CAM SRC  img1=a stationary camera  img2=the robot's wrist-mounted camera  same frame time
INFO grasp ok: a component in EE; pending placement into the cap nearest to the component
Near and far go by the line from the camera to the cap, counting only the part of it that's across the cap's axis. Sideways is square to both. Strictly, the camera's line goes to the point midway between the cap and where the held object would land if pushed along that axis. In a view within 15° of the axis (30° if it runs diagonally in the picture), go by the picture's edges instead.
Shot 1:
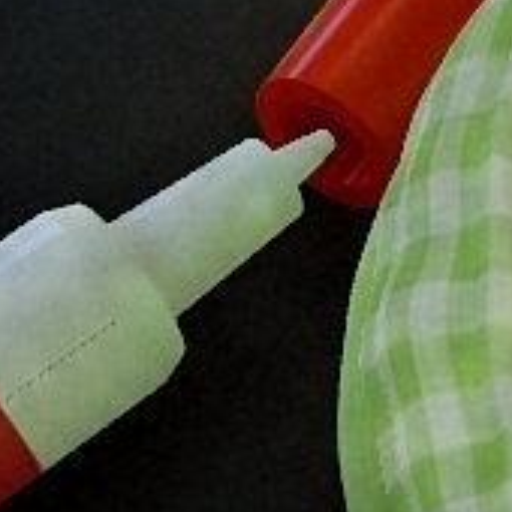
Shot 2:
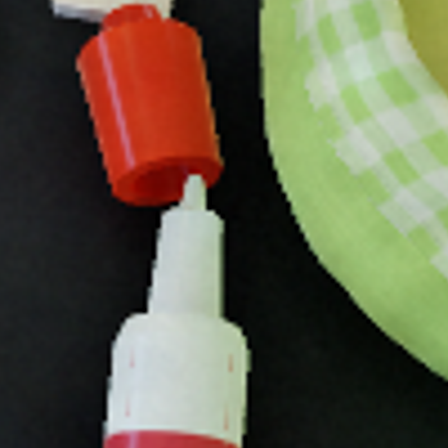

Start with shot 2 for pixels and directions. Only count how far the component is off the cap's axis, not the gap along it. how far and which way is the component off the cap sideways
4 mm right
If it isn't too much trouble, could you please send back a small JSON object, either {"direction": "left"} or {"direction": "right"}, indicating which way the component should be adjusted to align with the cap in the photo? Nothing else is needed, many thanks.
{"direction": "left"}
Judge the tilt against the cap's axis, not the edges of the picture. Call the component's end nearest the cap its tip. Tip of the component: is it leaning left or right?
Right.
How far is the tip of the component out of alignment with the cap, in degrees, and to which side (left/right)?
16.4 degrees, right
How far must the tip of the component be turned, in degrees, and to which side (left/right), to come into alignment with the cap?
16.4 degrees, left
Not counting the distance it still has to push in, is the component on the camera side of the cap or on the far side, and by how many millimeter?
On the camera side, 6 mm.
